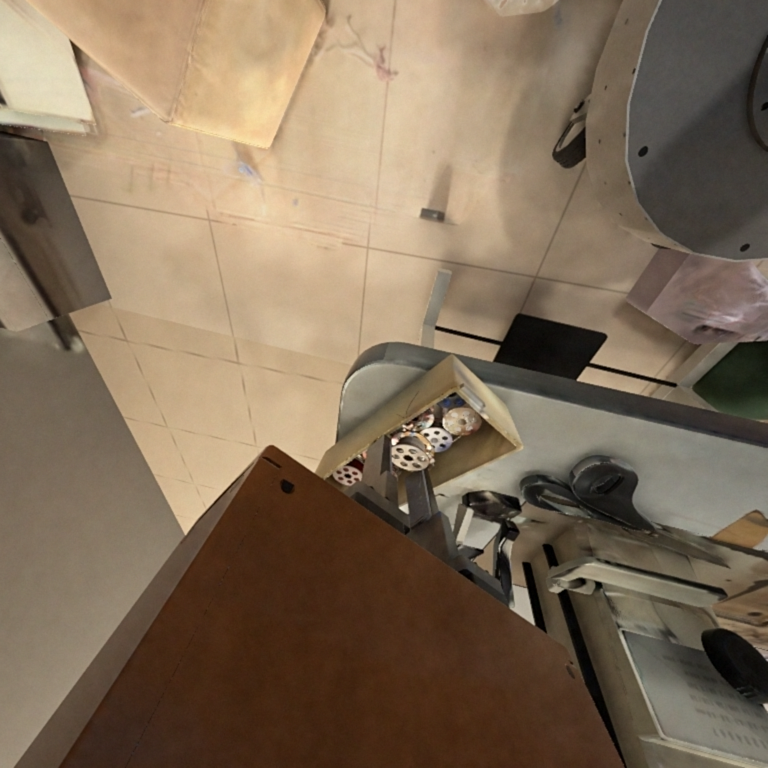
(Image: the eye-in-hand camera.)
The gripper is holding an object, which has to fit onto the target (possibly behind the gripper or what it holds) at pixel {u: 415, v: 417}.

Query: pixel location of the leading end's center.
(411, 443)

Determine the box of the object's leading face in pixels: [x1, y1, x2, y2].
[391, 430, 431, 456]

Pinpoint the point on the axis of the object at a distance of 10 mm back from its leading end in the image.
(408, 456)

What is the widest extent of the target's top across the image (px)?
37 px

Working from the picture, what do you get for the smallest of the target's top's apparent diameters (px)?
28 px

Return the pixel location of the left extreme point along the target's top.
(396, 415)

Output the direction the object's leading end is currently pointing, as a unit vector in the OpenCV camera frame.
[0.27, -0.64, 0.72]

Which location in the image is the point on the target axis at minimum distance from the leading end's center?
(412, 441)

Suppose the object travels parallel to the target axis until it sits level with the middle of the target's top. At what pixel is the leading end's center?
(414, 419)

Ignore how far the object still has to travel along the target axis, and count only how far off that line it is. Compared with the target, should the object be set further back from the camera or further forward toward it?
Further forward

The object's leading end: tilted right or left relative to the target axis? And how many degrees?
right, 6 degrees

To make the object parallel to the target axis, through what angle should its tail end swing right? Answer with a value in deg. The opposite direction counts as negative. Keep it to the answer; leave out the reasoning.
6

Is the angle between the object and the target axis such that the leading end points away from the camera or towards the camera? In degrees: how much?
towards, 6 degrees

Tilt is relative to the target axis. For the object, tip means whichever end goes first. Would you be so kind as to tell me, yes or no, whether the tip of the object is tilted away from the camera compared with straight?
No
